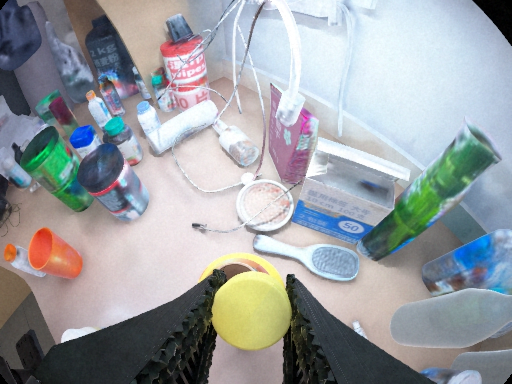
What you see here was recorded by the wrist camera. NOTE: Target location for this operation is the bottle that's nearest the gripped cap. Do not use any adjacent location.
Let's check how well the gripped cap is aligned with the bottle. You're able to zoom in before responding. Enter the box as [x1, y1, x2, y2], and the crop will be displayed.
[180, 240, 310, 370]
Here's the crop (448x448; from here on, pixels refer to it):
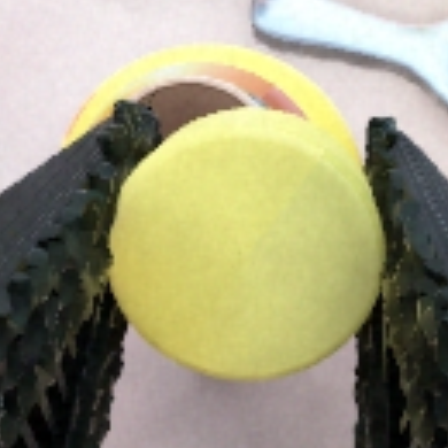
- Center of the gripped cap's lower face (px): [253, 225]
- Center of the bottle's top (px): [188, 160]
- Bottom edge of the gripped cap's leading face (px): [254, 335]
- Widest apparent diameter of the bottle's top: 175 px
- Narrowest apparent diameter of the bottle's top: 166 px
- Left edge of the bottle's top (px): [100, 156]
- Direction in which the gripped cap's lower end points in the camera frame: [0.06, 0.29, 0.96]
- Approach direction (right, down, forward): [-0.01, 0.53, 0.85]
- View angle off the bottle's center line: 8°
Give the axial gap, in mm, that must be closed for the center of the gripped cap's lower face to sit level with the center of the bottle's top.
Unclear when looking along the axis: probably 10 to 22 mm. A side view would help.
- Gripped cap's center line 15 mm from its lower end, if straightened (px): [253, 220]
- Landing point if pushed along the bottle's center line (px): [252, 228]
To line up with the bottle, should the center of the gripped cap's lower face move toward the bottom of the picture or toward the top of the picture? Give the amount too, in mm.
Up, 10 mm
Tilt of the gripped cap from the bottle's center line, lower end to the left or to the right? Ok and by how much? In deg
Right, 4°
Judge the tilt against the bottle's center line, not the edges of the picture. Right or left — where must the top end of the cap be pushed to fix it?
It must be pushed to the right.
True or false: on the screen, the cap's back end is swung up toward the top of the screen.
False
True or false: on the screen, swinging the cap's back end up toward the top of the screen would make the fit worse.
False
